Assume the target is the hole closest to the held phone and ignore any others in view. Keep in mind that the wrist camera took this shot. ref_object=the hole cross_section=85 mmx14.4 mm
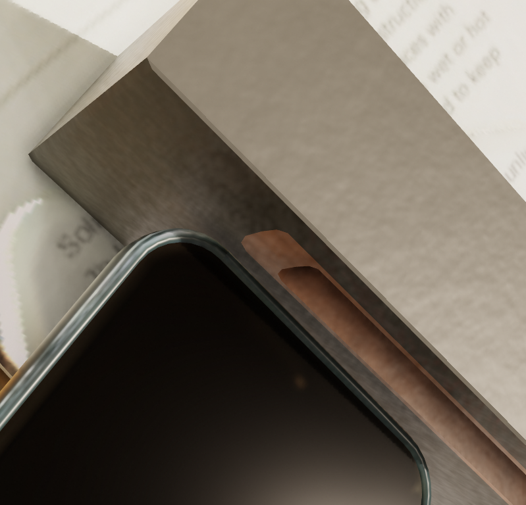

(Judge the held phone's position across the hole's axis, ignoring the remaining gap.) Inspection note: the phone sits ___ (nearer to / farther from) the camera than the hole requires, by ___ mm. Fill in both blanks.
Nearer to, 2.1 mm
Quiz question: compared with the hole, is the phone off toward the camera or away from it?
Toward it
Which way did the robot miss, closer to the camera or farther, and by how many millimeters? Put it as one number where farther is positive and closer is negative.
-2.1 mm
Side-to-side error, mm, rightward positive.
-27.3 mm
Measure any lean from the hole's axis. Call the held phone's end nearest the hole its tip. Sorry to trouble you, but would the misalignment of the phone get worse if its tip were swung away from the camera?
Yes
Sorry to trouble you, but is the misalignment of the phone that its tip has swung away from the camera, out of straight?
Yes
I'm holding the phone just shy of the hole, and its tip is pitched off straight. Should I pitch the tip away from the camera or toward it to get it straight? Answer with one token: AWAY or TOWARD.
TOWARD
